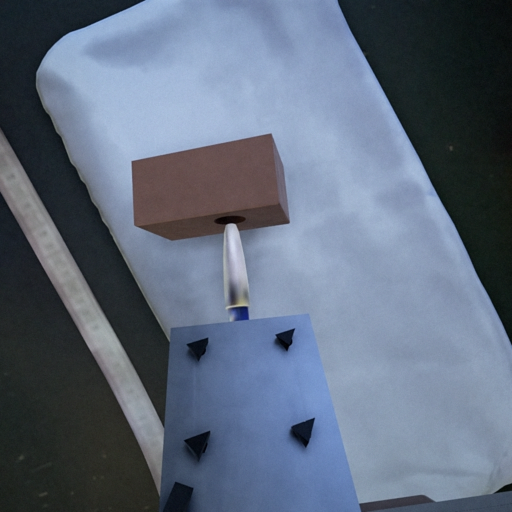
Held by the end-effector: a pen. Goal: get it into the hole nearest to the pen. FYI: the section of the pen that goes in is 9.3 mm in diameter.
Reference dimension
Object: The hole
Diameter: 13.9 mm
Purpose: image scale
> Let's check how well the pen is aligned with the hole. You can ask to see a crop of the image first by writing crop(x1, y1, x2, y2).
crop(190, 200, 300, 310)
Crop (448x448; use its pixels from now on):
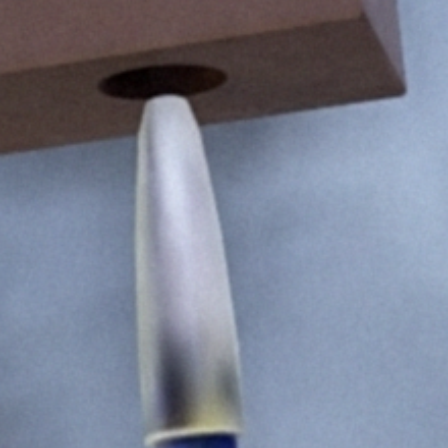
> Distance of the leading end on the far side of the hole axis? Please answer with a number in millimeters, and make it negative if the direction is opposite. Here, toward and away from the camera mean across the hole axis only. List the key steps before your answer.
Leading end at (166, 99), hole at (162, 83)
Gap along the axis ≈ 2.3 mm
Pushed straight in, it lands at (164, 79)
Its miss has a component of 3.8 px nearer to the camera
Scale that way ≈ 2.51 px/mm
Offset = 3.8 / 2.51 = 1.5 mm
Answer: -1.5
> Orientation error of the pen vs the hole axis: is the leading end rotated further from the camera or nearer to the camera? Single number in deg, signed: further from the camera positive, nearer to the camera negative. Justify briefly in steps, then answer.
If it were straight, the pen would be seen about 75° from end-on
It's seen about 68° from end-on
Its rear end leans 75 - 68 = 7° nearer to the camera, so its leading end points further from the camera
Answer: 7
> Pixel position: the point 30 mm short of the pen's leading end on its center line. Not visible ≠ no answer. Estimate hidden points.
(190, 379)
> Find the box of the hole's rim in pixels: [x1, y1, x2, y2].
[97, 64, 227, 100]
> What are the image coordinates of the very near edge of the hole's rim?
(160, 64)
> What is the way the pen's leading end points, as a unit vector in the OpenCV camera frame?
[-0.10, -0.95, 0.29]
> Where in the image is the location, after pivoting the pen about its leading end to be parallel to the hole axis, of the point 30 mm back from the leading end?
(190, 384)
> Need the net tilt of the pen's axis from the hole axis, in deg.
8°
